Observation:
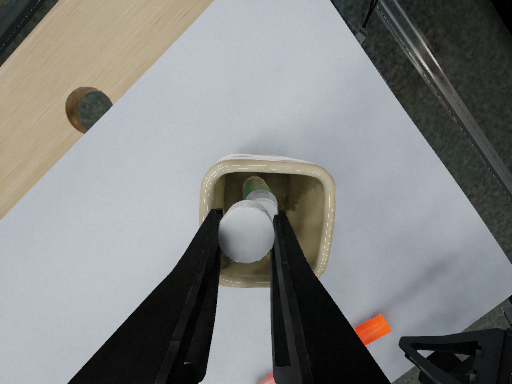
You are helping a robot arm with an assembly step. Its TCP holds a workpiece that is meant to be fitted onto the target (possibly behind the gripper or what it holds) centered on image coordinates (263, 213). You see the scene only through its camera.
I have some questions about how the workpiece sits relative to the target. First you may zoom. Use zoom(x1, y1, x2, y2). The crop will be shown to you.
zoom(200, 170, 300, 270)
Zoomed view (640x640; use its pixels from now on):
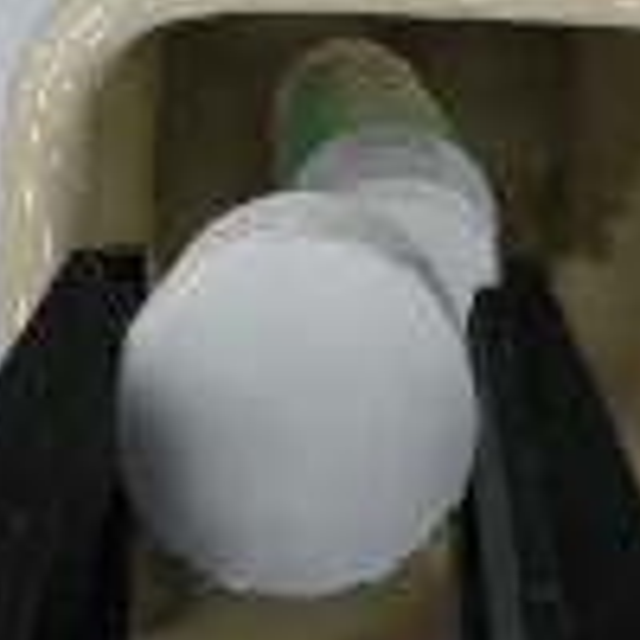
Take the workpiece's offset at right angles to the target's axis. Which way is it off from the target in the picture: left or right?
Left
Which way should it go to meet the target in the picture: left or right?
Right
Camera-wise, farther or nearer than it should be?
Nearer
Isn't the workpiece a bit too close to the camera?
Yes
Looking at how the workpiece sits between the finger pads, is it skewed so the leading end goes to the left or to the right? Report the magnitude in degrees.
0°
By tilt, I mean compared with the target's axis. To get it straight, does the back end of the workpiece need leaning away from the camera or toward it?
Away from the camera
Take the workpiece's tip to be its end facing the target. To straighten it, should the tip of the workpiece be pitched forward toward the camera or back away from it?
The tip should be pitched forward toward the camera.
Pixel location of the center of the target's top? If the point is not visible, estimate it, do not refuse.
[406, 281]
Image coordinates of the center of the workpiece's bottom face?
[304, 337]
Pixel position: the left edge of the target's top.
[318, 299]
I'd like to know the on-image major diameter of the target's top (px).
177
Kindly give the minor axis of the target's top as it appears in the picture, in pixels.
167
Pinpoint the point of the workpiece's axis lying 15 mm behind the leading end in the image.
[300, 380]
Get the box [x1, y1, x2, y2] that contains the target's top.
[318, 195, 492, 364]
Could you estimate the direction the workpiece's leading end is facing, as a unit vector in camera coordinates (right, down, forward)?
[-0.02, -0.07, 1.00]
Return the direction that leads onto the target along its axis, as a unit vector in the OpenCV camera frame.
[-0.07, -0.20, 0.98]
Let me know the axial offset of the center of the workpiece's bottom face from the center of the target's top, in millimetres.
20
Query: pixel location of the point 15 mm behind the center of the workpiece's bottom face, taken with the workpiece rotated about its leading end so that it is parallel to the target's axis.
[310, 406]
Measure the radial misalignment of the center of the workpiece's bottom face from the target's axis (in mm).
11
